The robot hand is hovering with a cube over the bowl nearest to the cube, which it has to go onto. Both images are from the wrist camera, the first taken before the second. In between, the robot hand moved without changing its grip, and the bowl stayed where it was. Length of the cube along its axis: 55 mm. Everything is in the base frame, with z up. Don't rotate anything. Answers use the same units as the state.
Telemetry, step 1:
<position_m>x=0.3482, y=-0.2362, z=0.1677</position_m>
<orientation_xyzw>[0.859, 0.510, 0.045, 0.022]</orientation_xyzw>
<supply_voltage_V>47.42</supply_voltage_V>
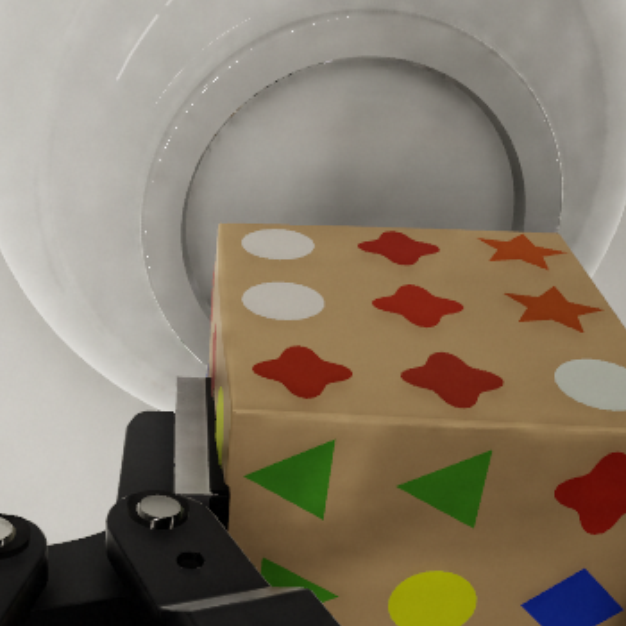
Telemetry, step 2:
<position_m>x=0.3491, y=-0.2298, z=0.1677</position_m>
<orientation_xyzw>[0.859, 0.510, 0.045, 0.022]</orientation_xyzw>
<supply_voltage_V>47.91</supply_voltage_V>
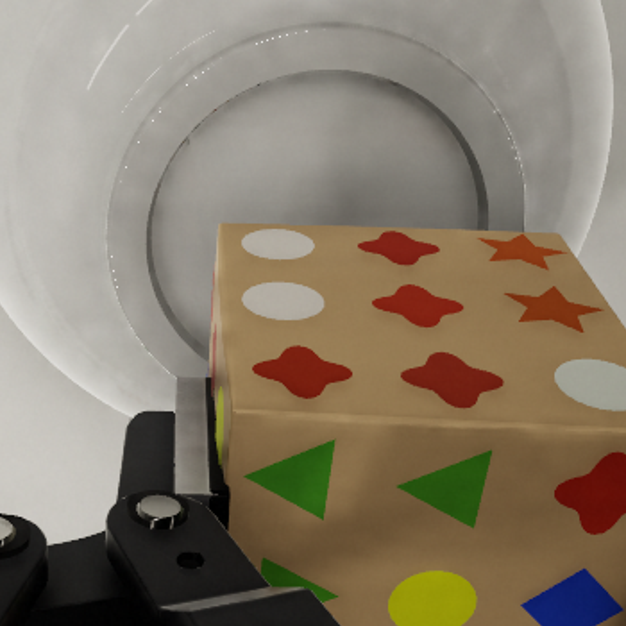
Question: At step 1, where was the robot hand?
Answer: x=0.3482, y=-0.2362, z=0.1677
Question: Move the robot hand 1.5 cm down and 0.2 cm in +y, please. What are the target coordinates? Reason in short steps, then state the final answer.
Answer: Now at x=0.3491, y=-0.2298, z=0.1677
Move by x=0.0000, y=0.0020, z=-0.0150
x: 0.3491 + 0.0000 = 0.3491
y: -0.2298 + 0.0020 = -0.2278
z: 0.1677 - 0.0150 = 0.1527
Answer: x=0.3491, y=-0.2278, z=0.1527
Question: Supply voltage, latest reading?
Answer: 47.91 V
